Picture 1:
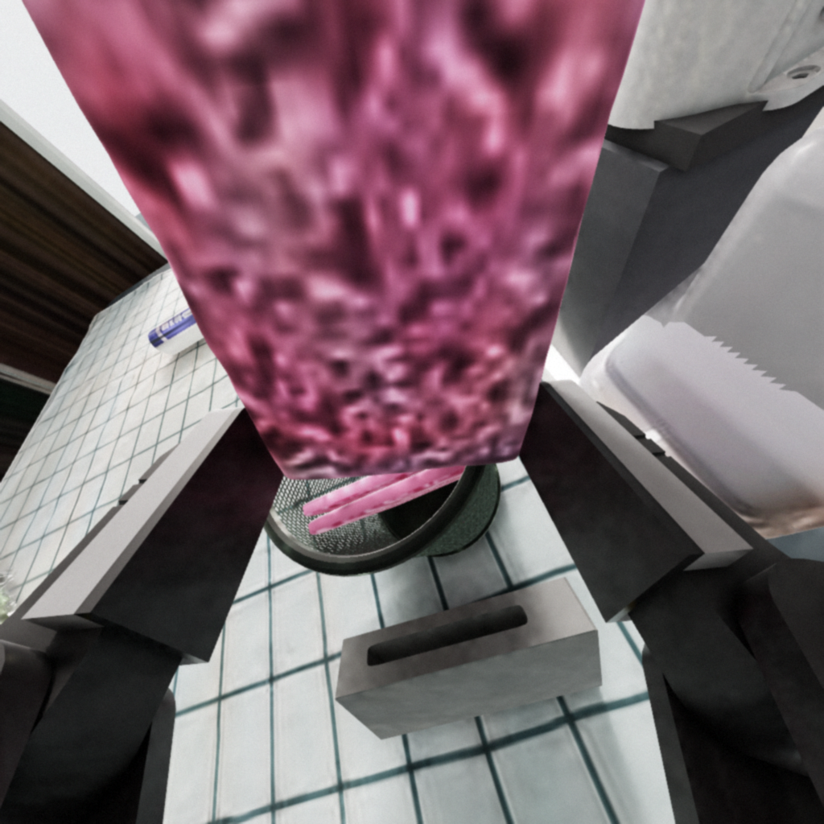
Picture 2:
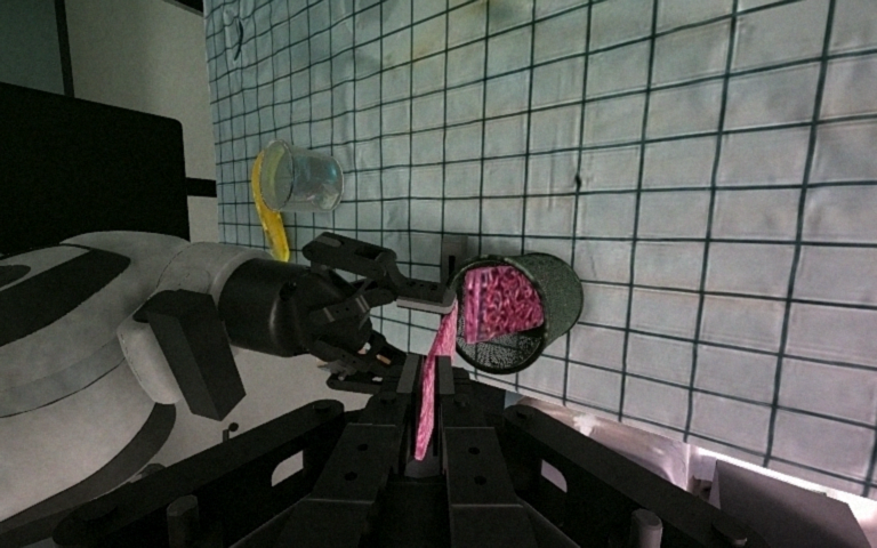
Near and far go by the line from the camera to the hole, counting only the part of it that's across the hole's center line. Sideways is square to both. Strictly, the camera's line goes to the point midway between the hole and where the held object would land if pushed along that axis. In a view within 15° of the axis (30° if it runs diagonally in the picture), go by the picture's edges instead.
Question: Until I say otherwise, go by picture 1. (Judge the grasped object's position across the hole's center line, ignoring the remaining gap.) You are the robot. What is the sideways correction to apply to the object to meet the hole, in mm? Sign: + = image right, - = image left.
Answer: -12 mm

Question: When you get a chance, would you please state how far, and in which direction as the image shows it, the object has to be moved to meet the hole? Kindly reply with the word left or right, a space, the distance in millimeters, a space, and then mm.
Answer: left 12 mm

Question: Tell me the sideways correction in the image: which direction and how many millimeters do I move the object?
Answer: Left, 12 mm

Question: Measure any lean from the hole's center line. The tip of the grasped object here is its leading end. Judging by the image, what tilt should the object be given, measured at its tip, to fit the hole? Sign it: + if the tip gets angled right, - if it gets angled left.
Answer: 10°

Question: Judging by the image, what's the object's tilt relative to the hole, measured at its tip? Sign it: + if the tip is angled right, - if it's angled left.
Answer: -10°

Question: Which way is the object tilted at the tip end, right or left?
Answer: Left

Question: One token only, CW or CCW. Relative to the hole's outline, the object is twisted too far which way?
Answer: CW

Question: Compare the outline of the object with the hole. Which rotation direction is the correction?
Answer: Counterclockwise

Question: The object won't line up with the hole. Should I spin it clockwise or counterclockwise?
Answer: Spin it 3° counterclockwise.

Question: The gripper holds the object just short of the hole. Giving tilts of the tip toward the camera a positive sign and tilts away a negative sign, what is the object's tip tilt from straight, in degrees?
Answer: -16°

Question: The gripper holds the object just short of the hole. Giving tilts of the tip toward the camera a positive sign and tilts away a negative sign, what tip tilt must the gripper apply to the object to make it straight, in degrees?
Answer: +16°
